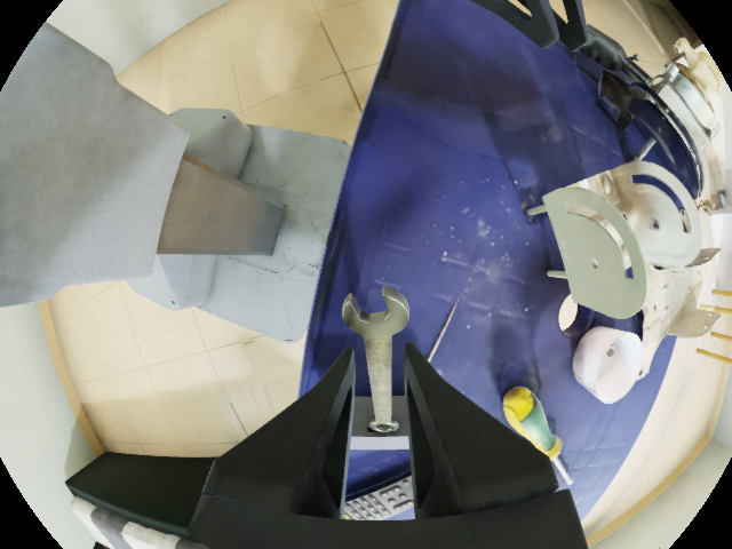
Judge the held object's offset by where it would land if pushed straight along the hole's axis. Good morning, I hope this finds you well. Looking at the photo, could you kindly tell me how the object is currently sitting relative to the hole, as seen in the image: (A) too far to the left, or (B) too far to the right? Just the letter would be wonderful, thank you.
B
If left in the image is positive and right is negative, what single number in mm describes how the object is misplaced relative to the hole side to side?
-1.9 mm
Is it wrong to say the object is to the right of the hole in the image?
No
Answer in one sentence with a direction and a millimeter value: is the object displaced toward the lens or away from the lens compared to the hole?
It is displaced 2.2 mm toward the lens.
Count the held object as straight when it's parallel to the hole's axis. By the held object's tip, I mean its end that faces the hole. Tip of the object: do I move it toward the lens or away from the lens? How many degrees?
Toward the lens, 10°
